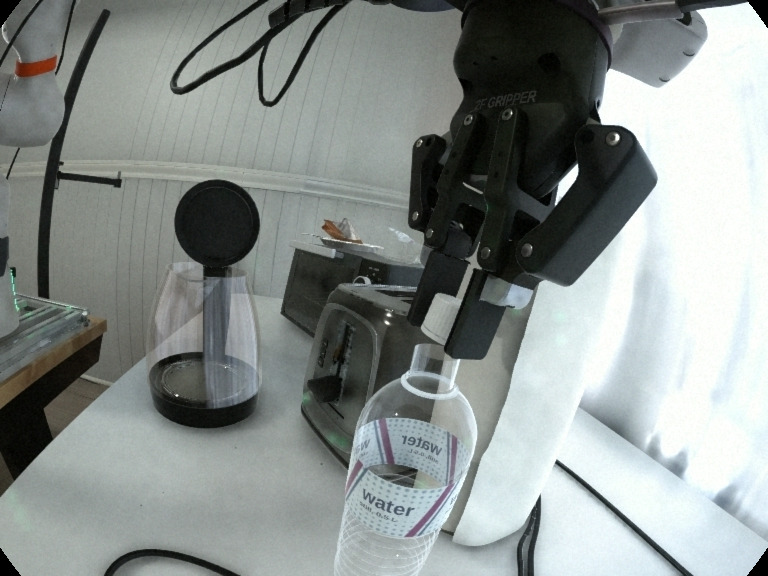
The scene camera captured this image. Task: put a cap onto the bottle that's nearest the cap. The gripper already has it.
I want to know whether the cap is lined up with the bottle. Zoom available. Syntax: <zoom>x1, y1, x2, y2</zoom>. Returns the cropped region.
<zoom>380, 290, 490, 400</zoom>
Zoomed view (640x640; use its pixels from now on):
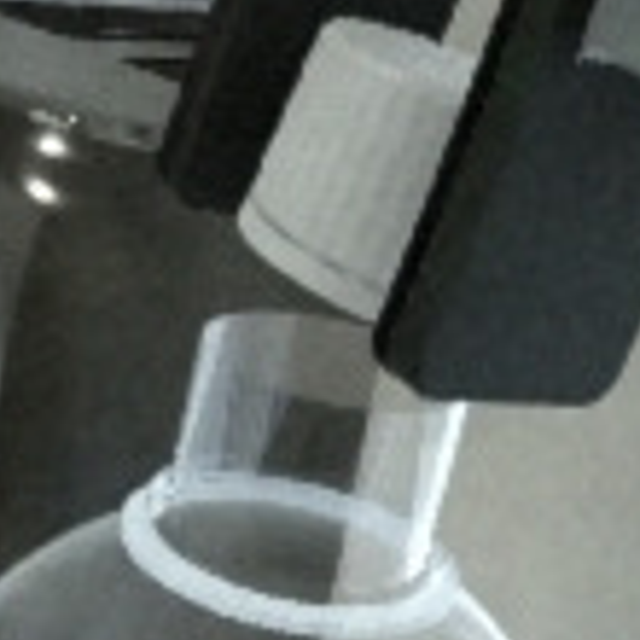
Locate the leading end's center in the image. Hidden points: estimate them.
(392, 281)
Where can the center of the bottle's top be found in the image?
(337, 358)
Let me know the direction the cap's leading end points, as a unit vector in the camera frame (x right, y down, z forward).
[-0.36, 0.92, 0.17]
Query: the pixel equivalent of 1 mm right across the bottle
12.4
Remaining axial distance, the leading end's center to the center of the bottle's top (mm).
6.0 mm
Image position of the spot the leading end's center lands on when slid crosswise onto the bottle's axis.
(353, 288)
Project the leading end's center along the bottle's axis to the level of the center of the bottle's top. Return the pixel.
(376, 350)
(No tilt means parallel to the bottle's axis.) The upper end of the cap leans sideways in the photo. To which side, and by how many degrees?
Right, 11.1°
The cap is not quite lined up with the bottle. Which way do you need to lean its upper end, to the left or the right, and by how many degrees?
To the left, 11.1°
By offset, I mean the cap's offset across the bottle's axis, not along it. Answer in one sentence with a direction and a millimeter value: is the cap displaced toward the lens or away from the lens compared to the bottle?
It is displaced 4.5 mm away from the lens.
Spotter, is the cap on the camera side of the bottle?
No
